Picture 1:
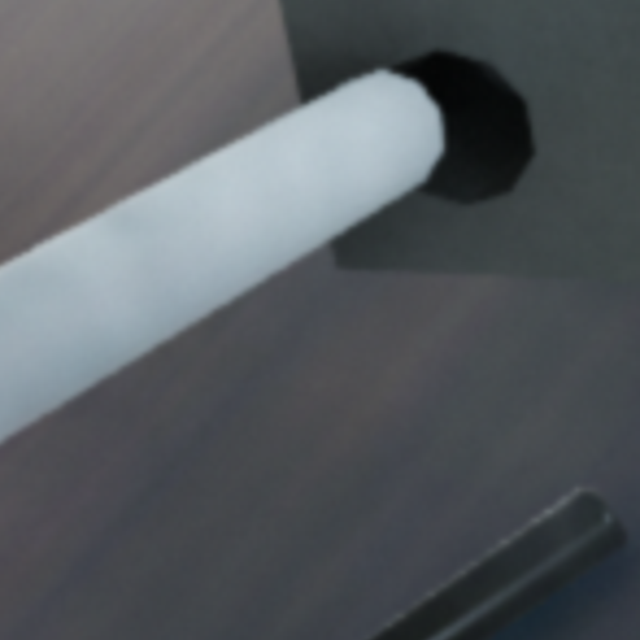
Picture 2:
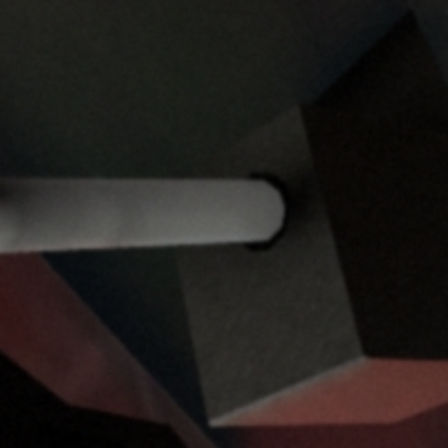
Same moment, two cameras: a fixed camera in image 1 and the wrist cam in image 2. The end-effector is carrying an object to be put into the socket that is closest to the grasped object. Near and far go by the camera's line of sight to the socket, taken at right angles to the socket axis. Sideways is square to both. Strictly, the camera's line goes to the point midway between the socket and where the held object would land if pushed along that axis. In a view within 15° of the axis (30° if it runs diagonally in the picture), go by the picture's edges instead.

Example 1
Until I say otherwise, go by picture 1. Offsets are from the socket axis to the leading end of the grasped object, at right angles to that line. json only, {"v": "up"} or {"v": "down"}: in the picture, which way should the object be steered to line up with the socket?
{"v": "down"}
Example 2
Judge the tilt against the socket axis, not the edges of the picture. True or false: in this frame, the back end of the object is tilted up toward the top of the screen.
True
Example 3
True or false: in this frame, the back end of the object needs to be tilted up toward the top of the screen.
False
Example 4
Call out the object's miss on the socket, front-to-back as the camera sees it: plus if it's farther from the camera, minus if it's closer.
+1 mm
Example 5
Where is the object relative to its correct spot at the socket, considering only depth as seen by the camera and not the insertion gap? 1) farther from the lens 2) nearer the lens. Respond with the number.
1
